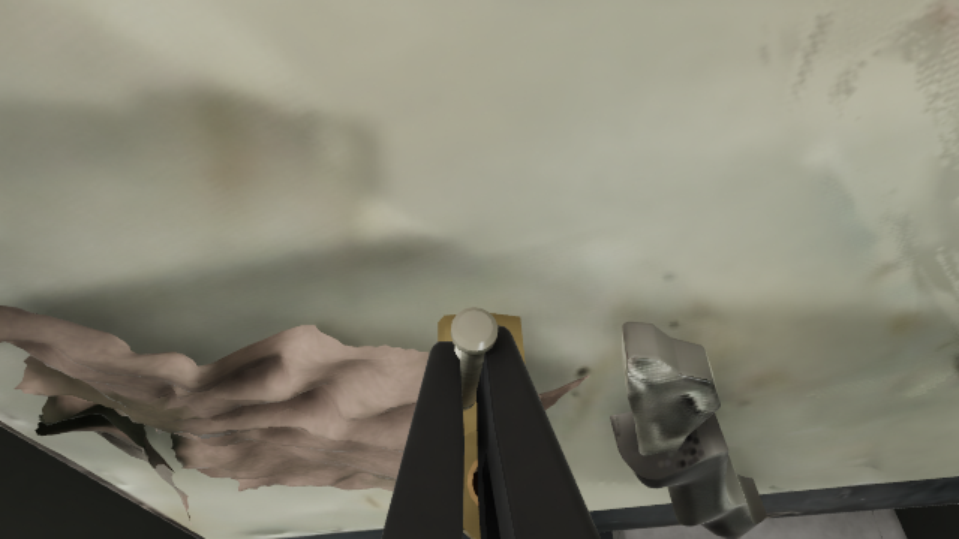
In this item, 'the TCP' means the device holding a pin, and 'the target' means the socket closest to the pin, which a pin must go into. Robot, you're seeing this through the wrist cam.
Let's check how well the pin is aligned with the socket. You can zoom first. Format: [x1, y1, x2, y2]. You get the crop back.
[280, 239, 580, 539]
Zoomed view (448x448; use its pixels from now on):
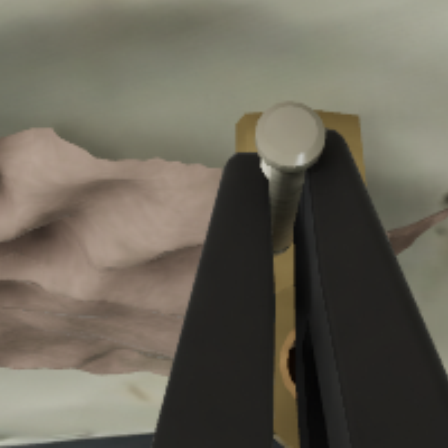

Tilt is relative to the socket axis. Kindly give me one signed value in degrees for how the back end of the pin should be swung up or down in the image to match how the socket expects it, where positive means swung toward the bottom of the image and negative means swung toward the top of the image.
+6°

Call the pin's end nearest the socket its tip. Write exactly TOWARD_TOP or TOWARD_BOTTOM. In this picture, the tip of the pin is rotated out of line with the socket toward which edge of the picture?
TOWARD_BOTTOM

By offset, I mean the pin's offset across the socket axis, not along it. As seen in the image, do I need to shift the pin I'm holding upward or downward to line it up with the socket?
downward

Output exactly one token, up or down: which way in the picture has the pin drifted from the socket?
up

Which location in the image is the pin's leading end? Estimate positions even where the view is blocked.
(273, 239)

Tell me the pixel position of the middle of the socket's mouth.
(323, 362)

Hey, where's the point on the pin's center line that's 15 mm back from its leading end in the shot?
(281, 192)

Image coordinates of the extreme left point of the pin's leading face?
(254, 239)

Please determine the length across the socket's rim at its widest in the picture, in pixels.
77

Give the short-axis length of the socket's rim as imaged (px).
71

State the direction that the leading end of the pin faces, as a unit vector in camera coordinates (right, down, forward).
[-0.07, 0.47, 0.88]

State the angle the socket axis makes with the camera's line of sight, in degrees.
6

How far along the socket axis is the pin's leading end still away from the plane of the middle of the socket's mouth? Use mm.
Can't tell exactly when looking along the axis: probably 20 to 34 mm. A side view would help.

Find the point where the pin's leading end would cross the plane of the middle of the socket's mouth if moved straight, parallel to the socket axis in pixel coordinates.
(268, 276)

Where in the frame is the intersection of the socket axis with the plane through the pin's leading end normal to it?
(341, 344)
